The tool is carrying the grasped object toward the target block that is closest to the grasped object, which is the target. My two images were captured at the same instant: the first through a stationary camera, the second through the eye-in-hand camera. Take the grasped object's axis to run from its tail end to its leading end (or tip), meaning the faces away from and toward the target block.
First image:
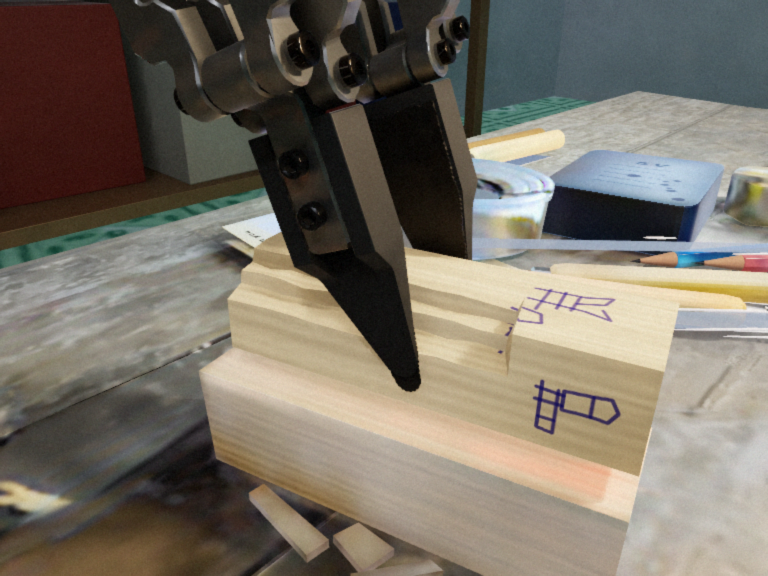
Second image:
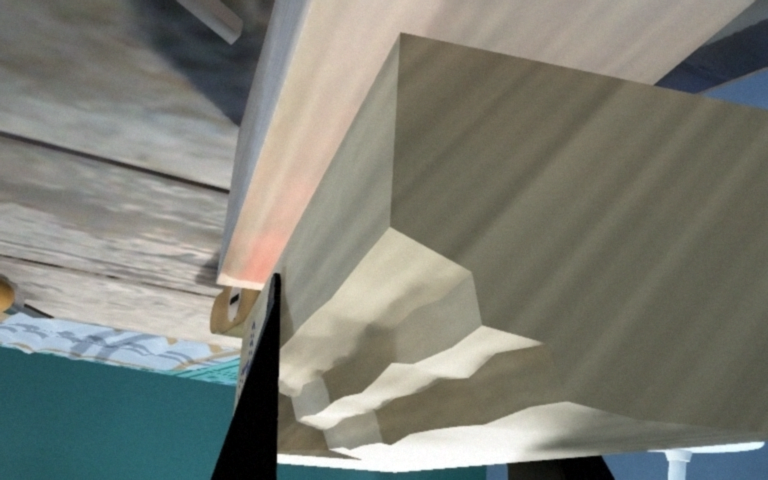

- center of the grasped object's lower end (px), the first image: [432, 369]
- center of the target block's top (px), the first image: [409, 396]
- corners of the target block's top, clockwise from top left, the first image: [197, 370], [272, 318], [653, 426], [631, 523]
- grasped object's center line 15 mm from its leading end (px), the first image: [435, 315]
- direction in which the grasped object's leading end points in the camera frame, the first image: [-0.01, 0.90, 0.44]
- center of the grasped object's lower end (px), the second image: [401, 260]
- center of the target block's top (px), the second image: [377, 198]
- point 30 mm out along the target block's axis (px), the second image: [358, 444]
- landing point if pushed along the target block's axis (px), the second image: [405, 214]
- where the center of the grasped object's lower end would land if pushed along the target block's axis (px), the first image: [431, 391]
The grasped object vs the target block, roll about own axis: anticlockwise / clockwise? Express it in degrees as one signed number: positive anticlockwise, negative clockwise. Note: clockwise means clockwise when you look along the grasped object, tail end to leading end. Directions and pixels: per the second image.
0
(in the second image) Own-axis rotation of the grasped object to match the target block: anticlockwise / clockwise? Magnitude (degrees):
0°
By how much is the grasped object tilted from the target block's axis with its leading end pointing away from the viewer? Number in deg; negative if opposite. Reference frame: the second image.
0
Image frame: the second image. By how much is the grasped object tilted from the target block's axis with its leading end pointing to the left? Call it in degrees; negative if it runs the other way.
0
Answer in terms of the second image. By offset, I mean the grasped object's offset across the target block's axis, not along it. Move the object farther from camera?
No
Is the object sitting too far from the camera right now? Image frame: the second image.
Yes
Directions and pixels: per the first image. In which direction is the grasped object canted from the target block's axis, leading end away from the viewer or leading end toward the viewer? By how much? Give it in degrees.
0°
